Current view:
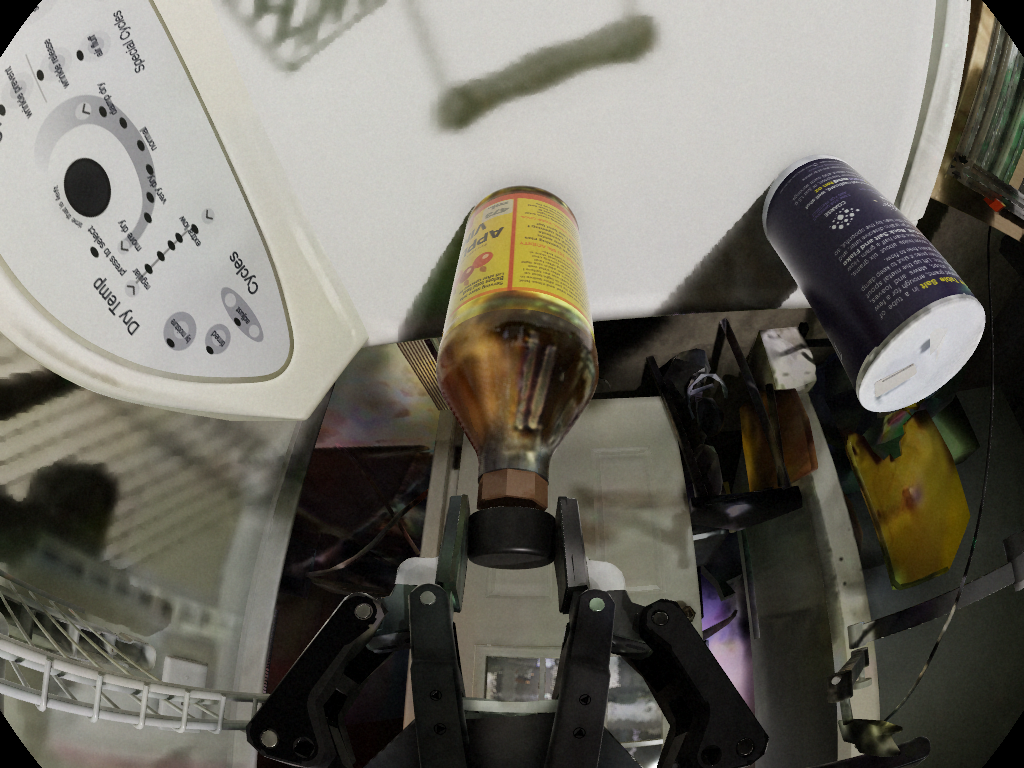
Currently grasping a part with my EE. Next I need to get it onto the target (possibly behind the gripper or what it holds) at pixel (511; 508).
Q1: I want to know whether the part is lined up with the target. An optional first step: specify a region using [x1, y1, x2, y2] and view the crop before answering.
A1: [450, 480, 580, 610]
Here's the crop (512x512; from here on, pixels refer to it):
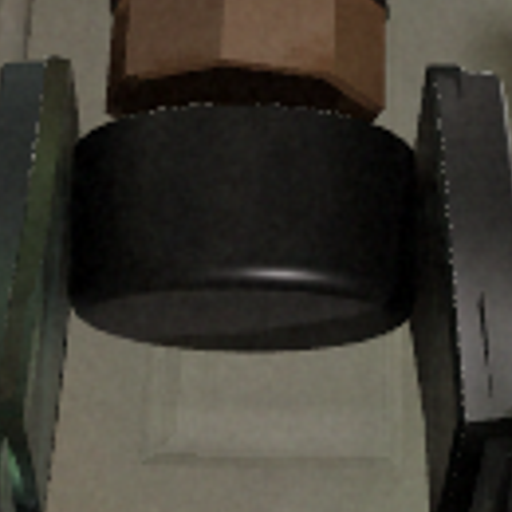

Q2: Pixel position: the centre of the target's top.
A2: [243, 112]

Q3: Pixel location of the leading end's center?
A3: [244, 159]

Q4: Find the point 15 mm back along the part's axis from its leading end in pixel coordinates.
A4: [240, 318]

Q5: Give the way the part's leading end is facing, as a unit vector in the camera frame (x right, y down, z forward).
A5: [0.02, -0.80, 0.60]

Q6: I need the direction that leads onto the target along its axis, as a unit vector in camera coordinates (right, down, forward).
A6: [0.04, -0.79, 0.61]

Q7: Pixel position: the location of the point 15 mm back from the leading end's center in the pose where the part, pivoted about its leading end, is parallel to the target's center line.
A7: [237, 317]

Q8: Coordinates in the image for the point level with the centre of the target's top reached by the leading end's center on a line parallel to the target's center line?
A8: [245, 121]

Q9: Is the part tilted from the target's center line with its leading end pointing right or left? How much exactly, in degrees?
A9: left, 1 degree

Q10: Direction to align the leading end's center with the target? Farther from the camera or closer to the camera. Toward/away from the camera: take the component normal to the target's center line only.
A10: closer

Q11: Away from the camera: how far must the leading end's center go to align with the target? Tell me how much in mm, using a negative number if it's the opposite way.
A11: -3
